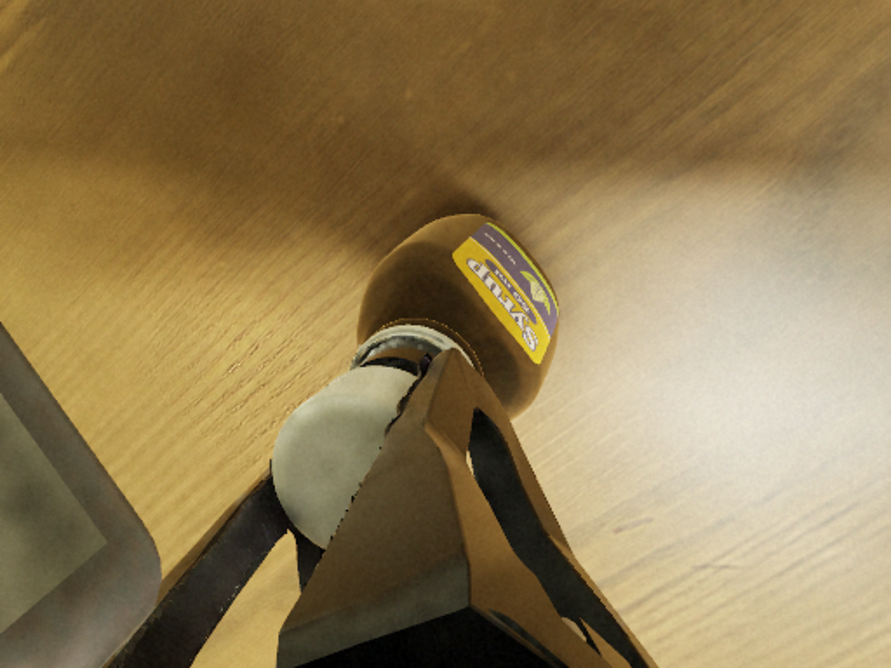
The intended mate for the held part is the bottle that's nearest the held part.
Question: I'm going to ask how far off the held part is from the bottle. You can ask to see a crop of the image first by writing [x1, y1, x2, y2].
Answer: [190, 280, 530, 620]
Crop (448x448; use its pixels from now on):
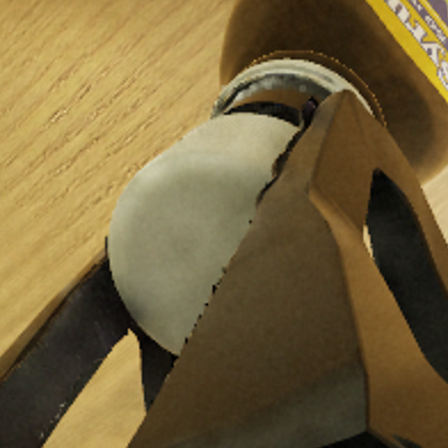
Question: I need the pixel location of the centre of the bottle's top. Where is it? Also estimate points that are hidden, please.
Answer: (269, 178)
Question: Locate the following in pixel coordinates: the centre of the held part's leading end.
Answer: (255, 219)
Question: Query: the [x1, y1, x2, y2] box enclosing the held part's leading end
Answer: [155, 113, 360, 321]
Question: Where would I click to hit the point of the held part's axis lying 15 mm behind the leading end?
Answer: (212, 262)
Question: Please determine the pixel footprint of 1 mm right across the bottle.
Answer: 6.3
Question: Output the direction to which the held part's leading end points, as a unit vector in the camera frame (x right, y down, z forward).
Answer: [0.29, -0.23, 0.93]
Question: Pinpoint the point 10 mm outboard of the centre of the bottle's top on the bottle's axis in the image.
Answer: (249, 205)
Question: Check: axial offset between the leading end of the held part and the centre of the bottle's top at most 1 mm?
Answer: no
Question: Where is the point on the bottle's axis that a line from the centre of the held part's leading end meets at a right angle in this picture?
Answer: (227, 235)
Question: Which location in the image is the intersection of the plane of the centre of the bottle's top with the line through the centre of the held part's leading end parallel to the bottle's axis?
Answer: (295, 163)
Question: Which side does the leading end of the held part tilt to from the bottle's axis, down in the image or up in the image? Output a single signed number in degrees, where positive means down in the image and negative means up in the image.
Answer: 4
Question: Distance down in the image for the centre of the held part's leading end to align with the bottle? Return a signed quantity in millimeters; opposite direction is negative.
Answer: 2.8
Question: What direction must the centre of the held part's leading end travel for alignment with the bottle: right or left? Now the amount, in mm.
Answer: left, 4.1 mm
